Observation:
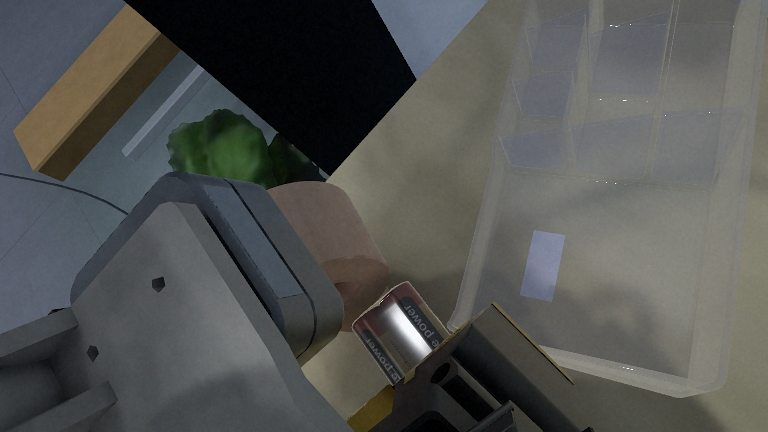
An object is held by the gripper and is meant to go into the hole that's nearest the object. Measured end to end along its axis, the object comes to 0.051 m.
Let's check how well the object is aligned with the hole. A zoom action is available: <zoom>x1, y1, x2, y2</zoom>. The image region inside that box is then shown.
<zoom>170, 102, 500, 432</zoom>
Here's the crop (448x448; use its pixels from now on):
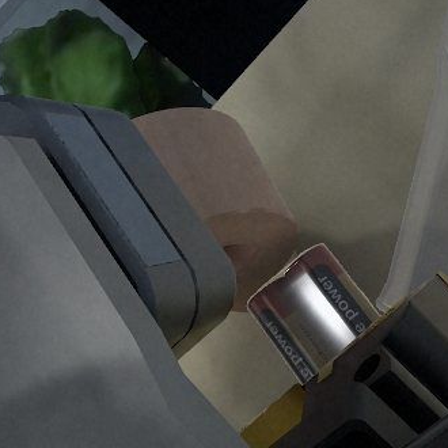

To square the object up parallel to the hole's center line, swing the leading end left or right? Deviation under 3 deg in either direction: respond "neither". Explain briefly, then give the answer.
Leading end at (282, 270)
20 mm back along its center line: (326, 329)
If it were straight, that would be at (315, 333)
The difference has a component of 12.0 px right
At about 3.74 px/mm, that's 12.0 / 3.74 = 3.2 mm
Its tail end leans asin(3.2 / 20) = 9° that way, so its leading end points left
So: Right

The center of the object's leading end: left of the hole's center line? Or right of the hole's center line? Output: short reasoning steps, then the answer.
Leading end at (282, 270), hole at (199, 280)
Gap along the axis ≈ 4.6 mm
Pushed straight in, it lands at (275, 257)
Its miss has a component of 77.7 px right
Scale that way ≈ 3.68 px/mm
Offset = 77.7 / 3.68 = 21.1 mm
So: Right

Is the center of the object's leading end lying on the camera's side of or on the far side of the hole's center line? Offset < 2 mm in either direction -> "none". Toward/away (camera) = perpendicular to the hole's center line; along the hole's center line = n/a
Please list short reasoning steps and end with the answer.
Leading end at (282, 270), hole at (199, 280)
Gap along the axis ≈ 4.6 mm
Pushed straight in, it lands at (275, 257)
Its miss has a component of 13.8 px away from the camera
Scale that way ≈ 1.46 px/mm
Offset = 13.8 / 1.46 = 9.5 mm
So: Far side

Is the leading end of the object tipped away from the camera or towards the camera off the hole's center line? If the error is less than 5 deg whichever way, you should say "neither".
Towards

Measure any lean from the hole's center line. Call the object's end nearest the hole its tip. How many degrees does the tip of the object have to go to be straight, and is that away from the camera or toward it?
11°, away from the camera
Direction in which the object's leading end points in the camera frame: [-0.60, -0.75, 0.29]
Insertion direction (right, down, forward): [-0.45, -0.74, 0.50]
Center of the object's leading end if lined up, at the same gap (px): (206, 295)
